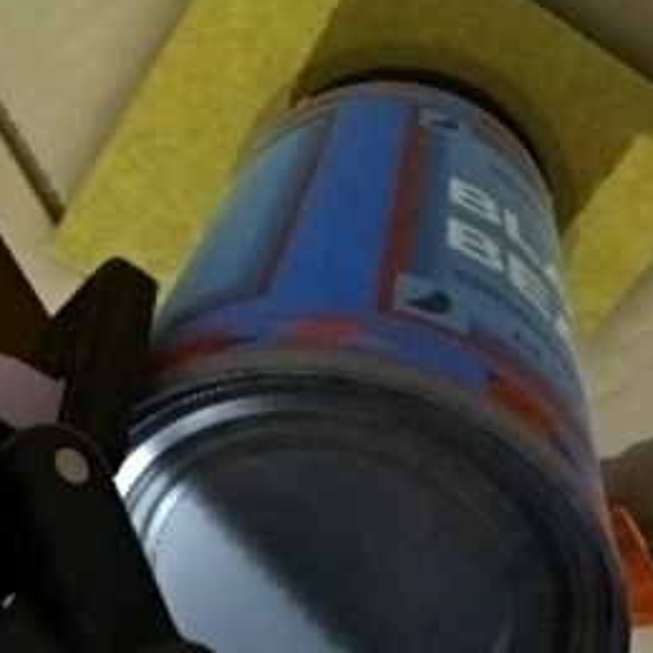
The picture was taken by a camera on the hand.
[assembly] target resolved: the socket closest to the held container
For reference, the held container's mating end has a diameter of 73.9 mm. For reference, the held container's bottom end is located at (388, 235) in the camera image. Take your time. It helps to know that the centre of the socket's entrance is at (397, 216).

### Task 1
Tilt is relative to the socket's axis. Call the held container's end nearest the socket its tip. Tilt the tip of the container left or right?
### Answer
Right
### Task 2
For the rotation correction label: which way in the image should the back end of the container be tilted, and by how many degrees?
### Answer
Left, 4.9°
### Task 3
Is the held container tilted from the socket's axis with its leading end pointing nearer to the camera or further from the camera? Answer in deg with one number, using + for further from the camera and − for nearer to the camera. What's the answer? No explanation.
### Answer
-8.7
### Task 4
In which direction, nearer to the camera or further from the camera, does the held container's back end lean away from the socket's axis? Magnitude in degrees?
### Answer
8.7° further
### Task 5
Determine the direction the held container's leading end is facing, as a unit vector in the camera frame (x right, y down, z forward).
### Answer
[0.16, -0.38, 0.91]
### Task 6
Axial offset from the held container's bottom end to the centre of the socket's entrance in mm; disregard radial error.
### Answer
19.4 mm
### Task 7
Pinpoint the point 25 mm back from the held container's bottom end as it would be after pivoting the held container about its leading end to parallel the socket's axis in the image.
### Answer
(375, 268)
